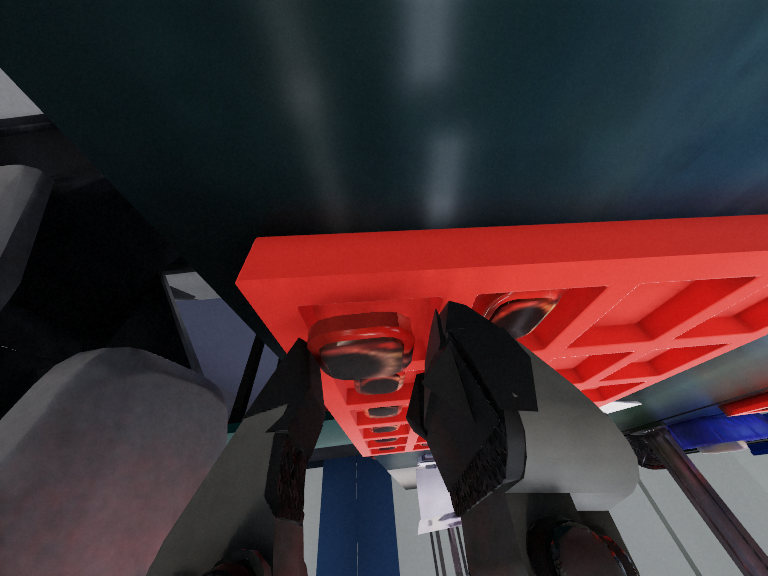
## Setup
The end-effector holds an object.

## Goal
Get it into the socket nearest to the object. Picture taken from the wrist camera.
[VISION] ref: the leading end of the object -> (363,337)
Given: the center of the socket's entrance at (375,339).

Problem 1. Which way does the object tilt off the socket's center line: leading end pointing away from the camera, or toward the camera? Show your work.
If it were straight, the object would be seen about 60° from end-on
It's seen about 64° from end-on
Its back end leans 64 - 60 = 4° away from the camera, so its leading end points toward the camera
Answer: Toward
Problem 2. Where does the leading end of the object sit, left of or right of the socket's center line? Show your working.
Leading end at (363,337), socket at (375,339)
Gap along the axis ≈ 8.6 mm
Pushed straight in, it lands at (363,317)
Its miss has a component of 11.0 px left
Scale that way ≈ 2.46 px/mm
Offset = 11.0 / 2.46 = 4.5 mm
Answer: Left
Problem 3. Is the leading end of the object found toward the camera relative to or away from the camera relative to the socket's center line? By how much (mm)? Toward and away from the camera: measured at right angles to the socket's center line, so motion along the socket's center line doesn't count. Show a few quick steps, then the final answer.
Leading end at (363,337), socket at (375,339)
Gap along the axis ≈ 8.6 mm
Pushed straight in, it lands at (363,317)
Its miss has a component of 22.4 px toward the camera
Scale that way ≈ 1.33 px/mm
Offset = 22.4 / 1.33 = 16.8 mm
Answer: Toward, 16.8 mm
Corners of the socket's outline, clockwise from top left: (296,306), (445,294), (427,360), (327,369)
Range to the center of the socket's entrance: 10.3 cm
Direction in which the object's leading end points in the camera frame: [-0.10, -0.79, 0.61]
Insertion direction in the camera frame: [-0.09, -0.74, 0.67]
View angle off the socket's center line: 60°
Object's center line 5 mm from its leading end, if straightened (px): (364,350)
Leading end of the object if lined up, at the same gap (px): (376,357)
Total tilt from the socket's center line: 4°
